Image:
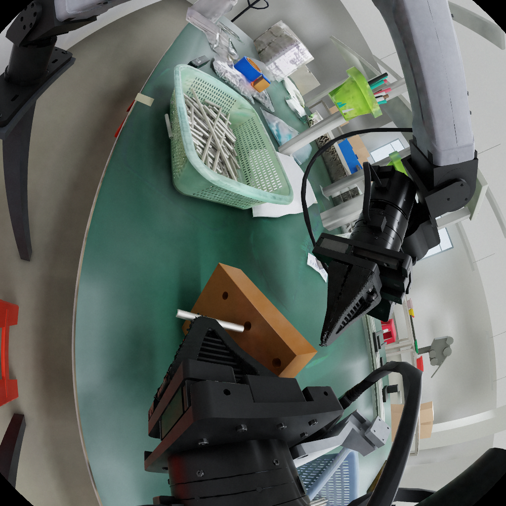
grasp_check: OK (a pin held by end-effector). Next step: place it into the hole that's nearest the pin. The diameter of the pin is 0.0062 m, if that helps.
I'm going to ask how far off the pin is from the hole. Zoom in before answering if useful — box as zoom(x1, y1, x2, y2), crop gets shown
zoom(190, 290, 290, 390)
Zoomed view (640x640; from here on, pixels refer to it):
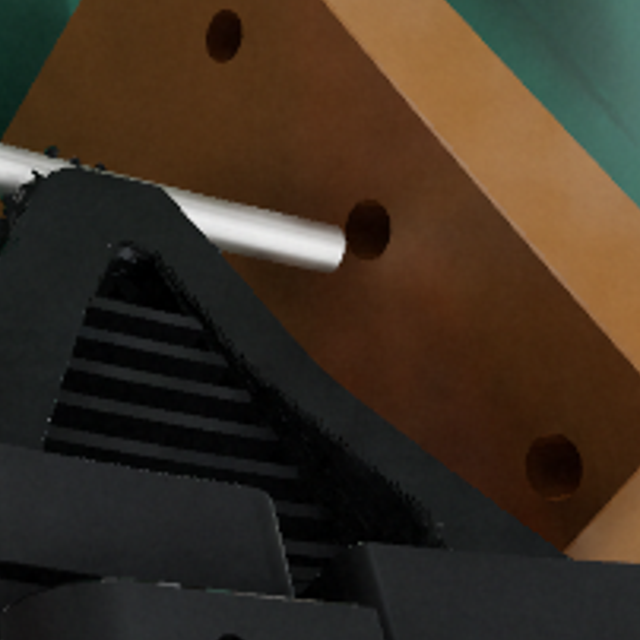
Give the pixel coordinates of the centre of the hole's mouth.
(367, 230)
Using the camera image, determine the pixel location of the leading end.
(335, 250)
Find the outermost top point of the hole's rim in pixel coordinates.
(369, 198)
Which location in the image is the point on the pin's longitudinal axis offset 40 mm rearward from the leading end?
(35, 179)
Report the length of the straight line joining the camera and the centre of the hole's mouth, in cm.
19.0 cm
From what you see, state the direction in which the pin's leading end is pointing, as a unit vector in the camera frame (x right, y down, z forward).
[0.84, 0.33, 0.43]
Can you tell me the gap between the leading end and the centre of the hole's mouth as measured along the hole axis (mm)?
3.7 mm
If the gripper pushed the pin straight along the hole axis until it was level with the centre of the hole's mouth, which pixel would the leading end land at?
(356, 251)
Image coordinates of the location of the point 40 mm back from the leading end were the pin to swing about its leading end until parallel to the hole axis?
(73, 232)
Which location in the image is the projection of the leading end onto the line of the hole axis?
(347, 228)
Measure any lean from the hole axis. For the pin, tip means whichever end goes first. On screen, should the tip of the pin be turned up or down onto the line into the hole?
up
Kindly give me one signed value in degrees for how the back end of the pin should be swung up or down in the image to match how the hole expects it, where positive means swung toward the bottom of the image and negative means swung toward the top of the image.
+8°
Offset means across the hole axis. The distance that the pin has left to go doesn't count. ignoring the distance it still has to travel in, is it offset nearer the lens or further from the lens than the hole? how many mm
further from the lens, 1.9 mm
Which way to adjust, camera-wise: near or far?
Near.
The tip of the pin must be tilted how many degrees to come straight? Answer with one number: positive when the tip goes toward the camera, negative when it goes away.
-16°
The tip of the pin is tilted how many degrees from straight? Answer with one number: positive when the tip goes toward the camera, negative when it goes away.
+16°
